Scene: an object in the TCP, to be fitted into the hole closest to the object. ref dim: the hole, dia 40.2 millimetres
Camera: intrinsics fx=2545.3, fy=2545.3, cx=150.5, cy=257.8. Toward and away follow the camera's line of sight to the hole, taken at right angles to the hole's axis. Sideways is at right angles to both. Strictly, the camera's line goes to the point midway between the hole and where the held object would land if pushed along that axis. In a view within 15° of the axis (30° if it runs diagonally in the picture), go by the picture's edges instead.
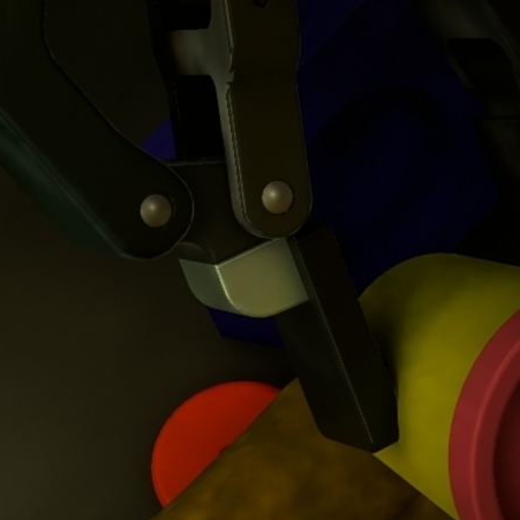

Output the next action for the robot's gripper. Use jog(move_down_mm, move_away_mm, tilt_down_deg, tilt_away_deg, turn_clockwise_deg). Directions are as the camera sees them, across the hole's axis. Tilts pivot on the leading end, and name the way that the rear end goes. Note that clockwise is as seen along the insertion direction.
jog(-18.5, 18.7, 9, 17, 0)
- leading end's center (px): (430, 360)
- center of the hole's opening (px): (376, 182)
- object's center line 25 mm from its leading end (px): (505, 393)
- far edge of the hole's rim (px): (432, 230)
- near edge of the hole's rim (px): (316, 132)
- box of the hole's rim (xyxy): [286, 85, 463, 276]
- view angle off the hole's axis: 45 degrees
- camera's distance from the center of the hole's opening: 48.3 cm
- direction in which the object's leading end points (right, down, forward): [-0.38, -0.18, 0.91]
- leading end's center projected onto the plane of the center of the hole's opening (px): (257, 214)
